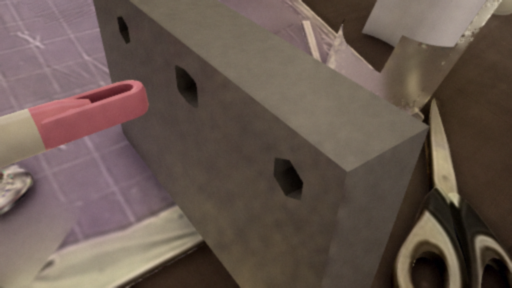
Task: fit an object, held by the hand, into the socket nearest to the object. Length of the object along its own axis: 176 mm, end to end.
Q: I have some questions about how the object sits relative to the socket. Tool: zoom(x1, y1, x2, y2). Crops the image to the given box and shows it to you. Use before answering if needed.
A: zoom(0, 0, 280, 280)
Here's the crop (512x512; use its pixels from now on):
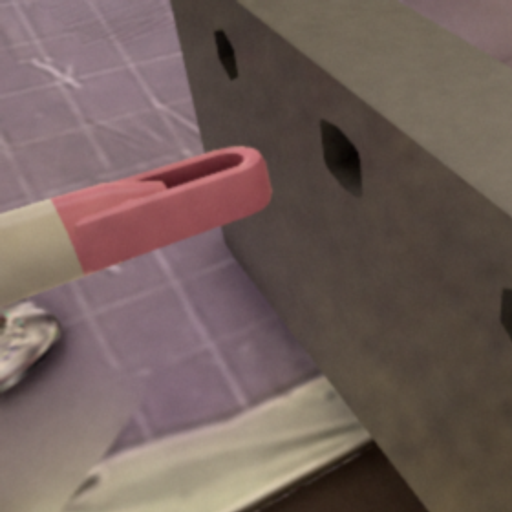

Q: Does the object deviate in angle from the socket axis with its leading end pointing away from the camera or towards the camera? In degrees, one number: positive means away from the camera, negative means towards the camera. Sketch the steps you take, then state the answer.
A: If it were straight, the object would be seen about 73° from end-on
It's seen about 73° from end-on
Its rear end leans 73 - 73 = 0°
Answer: 0

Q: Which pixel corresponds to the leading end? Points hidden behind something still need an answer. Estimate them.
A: (265, 171)

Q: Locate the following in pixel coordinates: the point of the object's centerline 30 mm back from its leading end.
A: (87, 231)

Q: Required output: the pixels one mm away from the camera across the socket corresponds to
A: 2.0

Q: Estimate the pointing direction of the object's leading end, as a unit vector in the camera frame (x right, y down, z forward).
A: [0.80, -0.37, 0.47]

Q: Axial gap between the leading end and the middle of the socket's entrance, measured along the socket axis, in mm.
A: 14.3 mm

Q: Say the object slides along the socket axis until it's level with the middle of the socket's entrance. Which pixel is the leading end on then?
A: (338, 147)
